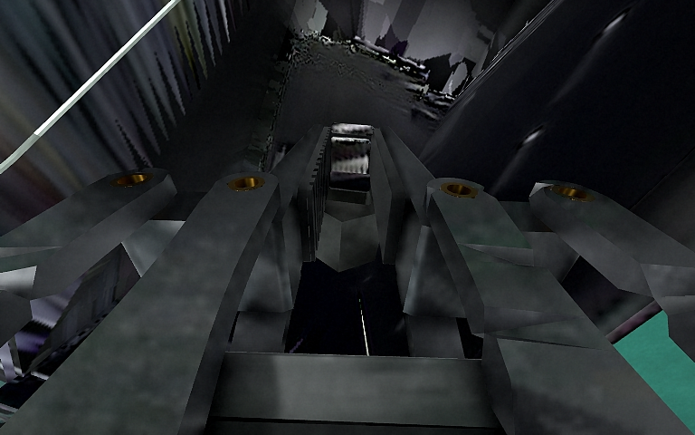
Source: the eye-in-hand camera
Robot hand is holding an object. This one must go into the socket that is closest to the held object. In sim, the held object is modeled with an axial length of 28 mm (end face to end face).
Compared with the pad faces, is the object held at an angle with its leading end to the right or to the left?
Left

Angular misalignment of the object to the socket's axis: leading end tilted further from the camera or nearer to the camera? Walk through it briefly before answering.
Leading end at (348, 188)
20 mm back along its center line: (352, 144)
If it were straight, that would be at (351, 149)
The difference has a component of 6.5 px further from the camera
At about 1.14 px/mm, that's 6.5 / 1.14 = 5.7 mm
Its rear end leans asin(5.7 / 20) = 17° that way, so its leading end points nearer to the camera
So: Nearer
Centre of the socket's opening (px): (347, 192)
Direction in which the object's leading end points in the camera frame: [-0.08, 0.89, 0.45]
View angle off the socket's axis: 53°
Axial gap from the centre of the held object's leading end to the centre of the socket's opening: 2.5 mm
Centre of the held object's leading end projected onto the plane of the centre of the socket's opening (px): (348, 192)
